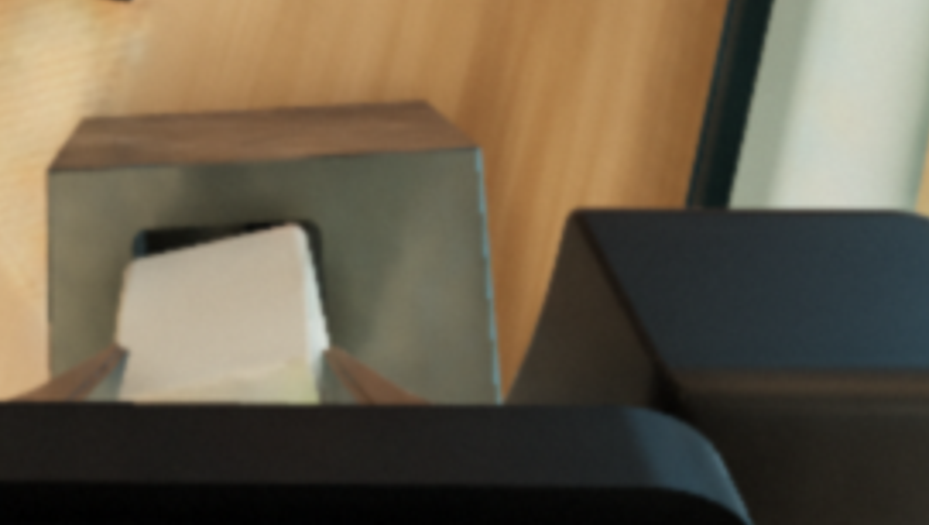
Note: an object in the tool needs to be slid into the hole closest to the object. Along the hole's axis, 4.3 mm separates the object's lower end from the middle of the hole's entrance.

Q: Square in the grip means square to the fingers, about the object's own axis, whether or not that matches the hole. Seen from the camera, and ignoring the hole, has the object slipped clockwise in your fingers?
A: No
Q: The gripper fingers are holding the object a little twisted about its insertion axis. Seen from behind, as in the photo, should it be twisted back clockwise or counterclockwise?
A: Clockwise
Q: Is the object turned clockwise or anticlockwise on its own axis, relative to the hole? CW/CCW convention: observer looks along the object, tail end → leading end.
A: Anticlockwise
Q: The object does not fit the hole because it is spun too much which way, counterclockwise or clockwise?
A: counterclockwise
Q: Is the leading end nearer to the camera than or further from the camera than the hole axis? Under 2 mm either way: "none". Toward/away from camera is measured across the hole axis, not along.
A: none
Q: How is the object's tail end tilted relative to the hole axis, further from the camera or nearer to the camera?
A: Nearer
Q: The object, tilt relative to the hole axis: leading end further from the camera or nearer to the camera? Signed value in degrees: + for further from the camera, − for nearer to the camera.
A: 4
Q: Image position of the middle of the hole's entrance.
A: [230, 326]
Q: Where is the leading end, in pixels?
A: [231, 340]
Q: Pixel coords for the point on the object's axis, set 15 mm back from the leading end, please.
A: [232, 371]
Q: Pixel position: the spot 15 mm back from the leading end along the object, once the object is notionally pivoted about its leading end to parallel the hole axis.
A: [233, 377]
